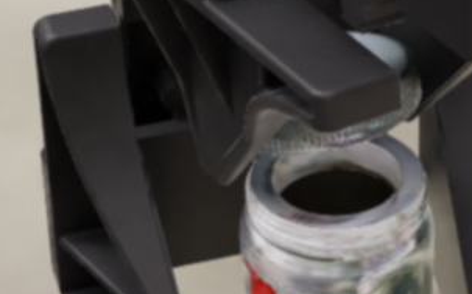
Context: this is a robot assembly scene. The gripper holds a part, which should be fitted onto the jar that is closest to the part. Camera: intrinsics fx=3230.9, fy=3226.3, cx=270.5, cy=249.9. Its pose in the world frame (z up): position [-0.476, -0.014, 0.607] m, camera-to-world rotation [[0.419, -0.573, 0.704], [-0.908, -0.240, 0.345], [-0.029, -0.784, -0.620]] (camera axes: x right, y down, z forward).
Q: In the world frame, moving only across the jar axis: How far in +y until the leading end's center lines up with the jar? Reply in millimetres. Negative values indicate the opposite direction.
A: -7.0
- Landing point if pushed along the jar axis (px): (320, 157)
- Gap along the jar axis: 15.0 mm
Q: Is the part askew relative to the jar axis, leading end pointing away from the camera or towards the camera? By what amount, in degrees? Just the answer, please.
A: 12 degrees towards
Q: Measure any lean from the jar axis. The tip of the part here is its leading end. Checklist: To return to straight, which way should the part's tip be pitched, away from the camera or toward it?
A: The tip should be pitched 12° away from the camera.
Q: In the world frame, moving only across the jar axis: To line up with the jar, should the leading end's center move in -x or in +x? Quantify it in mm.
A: 5.4 mm -x
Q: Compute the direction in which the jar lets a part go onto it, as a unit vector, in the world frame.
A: [0.00, 0.00, -1.00]
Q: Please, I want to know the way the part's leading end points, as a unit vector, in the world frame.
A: [-0.13, -0.21, -0.97]
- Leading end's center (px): (318, 110)
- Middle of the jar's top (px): (336, 175)
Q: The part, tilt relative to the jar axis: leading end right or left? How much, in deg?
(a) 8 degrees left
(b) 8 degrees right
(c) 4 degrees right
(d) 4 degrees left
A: b
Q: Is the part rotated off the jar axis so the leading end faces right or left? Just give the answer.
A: Right
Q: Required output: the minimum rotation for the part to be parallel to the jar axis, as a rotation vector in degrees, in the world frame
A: [12, -7, 0]
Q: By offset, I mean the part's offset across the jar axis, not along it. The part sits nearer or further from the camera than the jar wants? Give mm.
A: Further, 7.9 mm.
